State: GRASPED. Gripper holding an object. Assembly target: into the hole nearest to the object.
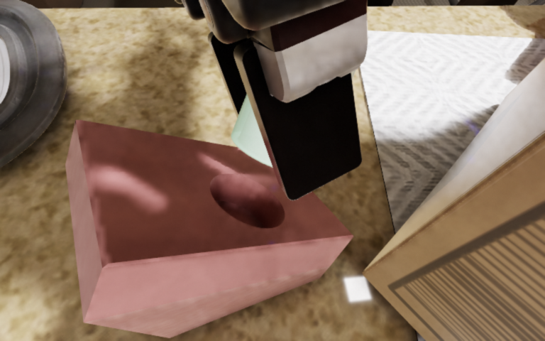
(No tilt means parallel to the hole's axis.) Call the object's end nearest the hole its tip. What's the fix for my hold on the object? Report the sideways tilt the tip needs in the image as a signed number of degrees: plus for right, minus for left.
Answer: -4°

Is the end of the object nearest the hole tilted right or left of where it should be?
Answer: right

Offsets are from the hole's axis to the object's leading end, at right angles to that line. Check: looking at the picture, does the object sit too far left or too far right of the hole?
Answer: Too far left

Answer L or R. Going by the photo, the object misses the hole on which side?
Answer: L

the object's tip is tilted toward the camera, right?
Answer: yes

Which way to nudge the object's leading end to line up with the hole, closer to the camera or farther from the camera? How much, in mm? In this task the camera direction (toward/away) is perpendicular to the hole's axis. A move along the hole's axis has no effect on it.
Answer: Farther, 0.9 mm

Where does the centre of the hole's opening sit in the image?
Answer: (248, 198)

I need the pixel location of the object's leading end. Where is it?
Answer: (269, 151)

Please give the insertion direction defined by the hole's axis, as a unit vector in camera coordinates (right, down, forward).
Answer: [-0.46, 0.80, 0.39]

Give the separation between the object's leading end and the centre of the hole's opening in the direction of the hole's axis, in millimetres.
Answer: 17.7 mm

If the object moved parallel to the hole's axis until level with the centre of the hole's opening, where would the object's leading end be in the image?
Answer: (243, 197)
